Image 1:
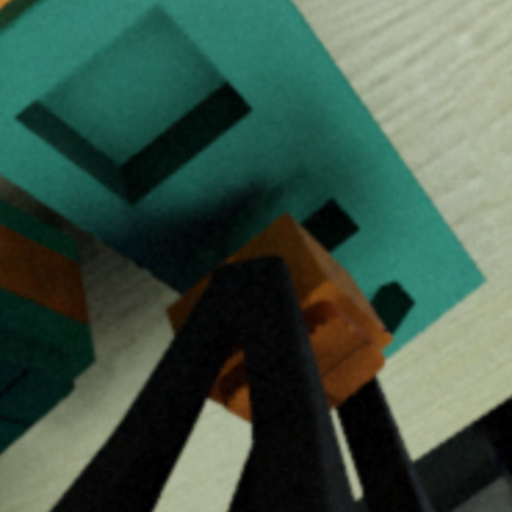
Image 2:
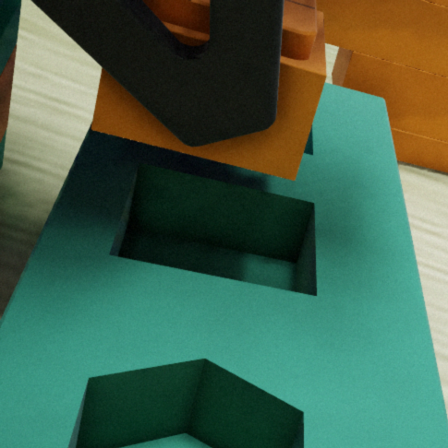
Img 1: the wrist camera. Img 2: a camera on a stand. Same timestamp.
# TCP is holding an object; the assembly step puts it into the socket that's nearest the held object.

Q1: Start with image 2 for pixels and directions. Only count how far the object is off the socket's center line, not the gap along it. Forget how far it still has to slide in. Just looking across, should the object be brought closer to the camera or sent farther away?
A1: closer
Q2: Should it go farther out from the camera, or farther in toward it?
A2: Farther in toward the camera, 8 mm.
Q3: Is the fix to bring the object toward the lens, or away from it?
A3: Toward the lens, 8 mm.
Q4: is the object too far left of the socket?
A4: yes
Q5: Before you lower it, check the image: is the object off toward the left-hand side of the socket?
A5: Yes
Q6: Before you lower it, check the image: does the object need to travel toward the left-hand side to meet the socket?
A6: No
